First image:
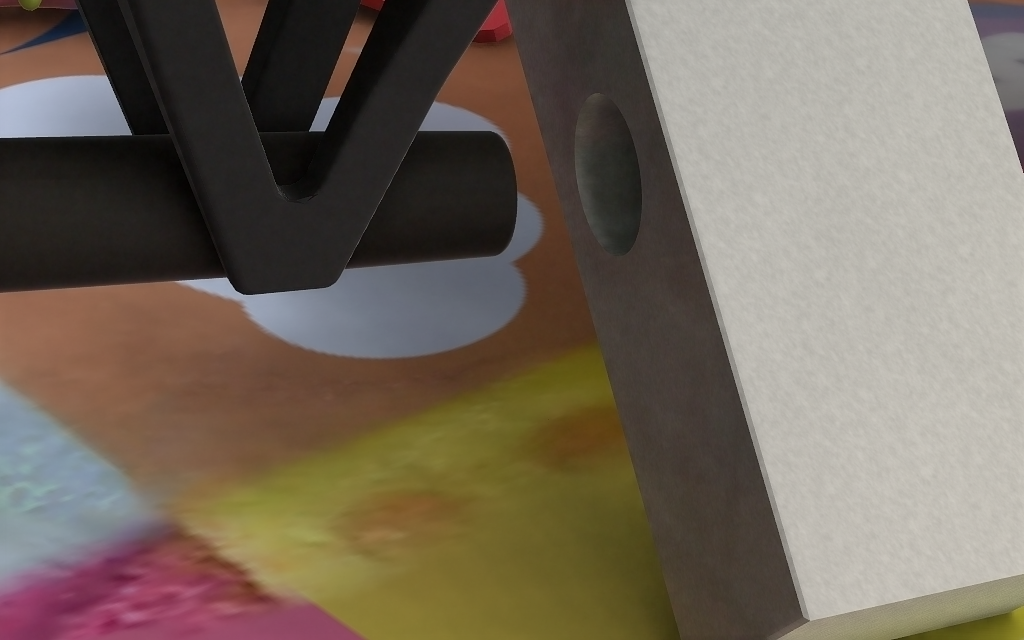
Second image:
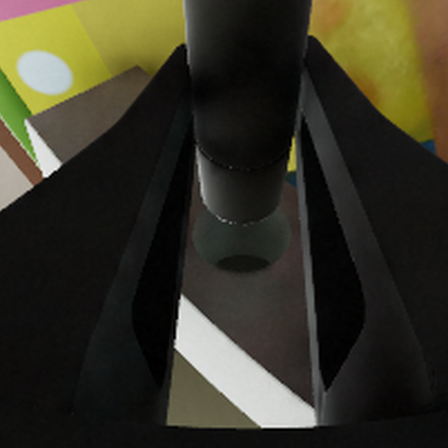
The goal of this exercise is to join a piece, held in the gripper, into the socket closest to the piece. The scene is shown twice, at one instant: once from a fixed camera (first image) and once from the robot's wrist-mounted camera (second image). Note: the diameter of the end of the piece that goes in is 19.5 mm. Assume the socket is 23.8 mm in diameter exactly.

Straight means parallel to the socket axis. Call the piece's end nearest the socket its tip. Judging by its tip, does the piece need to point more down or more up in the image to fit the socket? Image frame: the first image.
up
